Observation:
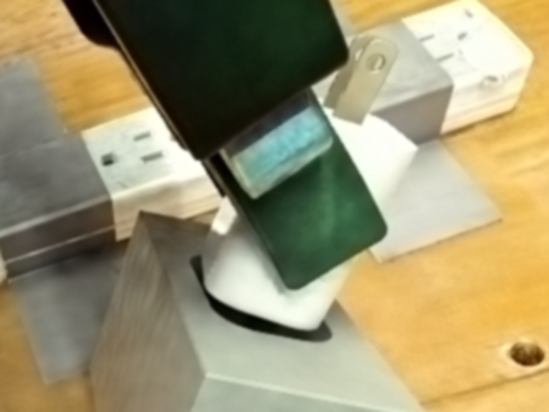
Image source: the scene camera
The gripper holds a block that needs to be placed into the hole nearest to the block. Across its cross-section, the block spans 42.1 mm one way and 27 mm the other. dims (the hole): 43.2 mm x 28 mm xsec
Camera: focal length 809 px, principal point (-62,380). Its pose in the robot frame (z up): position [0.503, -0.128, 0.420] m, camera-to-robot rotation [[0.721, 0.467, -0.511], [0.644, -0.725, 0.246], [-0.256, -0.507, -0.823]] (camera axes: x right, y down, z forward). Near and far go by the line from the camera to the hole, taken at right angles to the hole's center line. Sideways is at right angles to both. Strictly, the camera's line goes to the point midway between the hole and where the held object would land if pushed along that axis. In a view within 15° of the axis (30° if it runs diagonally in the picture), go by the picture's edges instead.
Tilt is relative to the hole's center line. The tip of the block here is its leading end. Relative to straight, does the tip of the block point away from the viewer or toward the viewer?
toward
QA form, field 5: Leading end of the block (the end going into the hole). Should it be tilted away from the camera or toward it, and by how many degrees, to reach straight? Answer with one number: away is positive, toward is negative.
2°
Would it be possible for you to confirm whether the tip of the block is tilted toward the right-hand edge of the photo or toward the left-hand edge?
It is tilted toward the left-hand edge.
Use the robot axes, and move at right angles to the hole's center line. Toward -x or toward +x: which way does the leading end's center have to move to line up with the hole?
+x
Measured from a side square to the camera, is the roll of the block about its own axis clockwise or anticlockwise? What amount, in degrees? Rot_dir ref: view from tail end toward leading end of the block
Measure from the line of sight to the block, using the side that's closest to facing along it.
13° anticlockwise
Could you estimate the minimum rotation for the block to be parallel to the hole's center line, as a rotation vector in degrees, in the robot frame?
[3, -2, 2]
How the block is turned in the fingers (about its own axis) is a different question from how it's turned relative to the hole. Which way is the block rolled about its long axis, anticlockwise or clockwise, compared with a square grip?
clockwise
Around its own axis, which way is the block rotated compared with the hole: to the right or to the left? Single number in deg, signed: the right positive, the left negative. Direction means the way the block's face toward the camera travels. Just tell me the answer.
-10
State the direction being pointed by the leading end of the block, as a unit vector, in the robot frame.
[-0.05, -0.63, -0.78]
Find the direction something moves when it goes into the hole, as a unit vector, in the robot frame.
[0.00, -0.59, -0.81]
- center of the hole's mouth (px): (256,294)
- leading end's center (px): (256,285)
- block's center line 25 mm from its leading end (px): (304,187)
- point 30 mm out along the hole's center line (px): (307,174)
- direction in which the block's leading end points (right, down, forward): [-0.24, 0.83, 0.51]
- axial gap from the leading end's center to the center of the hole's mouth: 0.2 cm
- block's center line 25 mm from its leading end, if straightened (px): (297,186)
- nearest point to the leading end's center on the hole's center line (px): (258,289)
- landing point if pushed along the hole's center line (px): (253,290)
